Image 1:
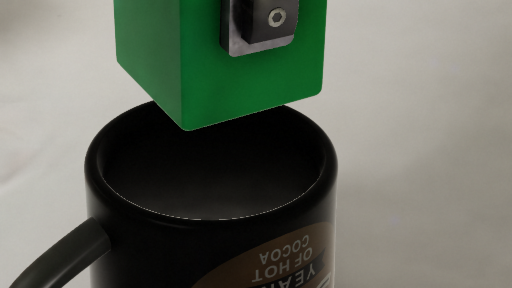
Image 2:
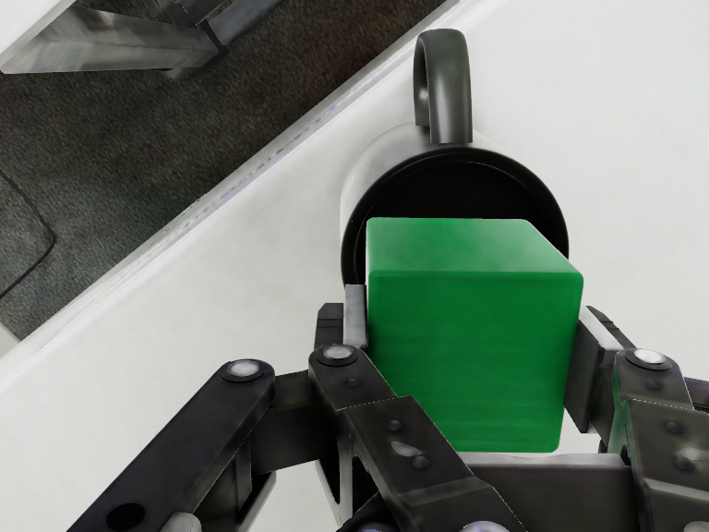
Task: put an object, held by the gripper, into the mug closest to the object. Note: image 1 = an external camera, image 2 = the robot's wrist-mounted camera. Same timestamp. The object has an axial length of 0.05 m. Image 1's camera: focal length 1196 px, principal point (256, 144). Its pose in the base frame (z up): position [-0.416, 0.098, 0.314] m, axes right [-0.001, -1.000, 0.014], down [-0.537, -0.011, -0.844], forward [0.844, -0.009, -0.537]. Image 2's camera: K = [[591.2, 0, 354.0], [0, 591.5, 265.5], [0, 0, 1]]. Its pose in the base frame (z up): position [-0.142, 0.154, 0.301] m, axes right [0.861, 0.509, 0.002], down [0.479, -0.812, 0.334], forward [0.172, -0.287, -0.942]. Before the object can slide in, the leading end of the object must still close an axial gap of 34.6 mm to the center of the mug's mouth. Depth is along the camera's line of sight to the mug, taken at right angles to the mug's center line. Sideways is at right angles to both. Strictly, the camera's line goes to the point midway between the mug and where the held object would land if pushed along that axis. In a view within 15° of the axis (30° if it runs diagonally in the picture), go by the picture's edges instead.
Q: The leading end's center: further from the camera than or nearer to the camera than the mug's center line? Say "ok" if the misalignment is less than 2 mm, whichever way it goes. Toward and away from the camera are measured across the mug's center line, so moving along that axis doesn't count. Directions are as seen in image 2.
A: Nearer
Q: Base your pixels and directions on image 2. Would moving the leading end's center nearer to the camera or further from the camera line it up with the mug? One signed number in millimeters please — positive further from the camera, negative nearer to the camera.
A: 7
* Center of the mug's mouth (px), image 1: (211, 152)
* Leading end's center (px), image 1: (217, 79)
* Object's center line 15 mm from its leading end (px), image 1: (217, 37)
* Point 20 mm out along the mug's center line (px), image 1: (211, 102)
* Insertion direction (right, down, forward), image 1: [-0.01, 0.84, 0.54]
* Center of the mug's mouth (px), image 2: (455, 265)
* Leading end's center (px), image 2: (442, 291)
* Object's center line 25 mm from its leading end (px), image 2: (454, 325)
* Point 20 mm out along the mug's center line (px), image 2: (465, 284)
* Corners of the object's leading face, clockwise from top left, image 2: (366, 216), (528, 218), (512, 361), (363, 359)
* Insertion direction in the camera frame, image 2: [0.00, -0.33, 0.94]
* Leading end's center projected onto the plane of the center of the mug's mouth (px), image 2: (429, 257)
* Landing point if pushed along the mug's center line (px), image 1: (217, 168)
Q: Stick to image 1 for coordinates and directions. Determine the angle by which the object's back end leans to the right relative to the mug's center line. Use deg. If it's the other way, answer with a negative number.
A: 1
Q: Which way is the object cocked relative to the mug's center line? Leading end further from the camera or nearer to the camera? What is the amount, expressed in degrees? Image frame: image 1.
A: 0 degrees
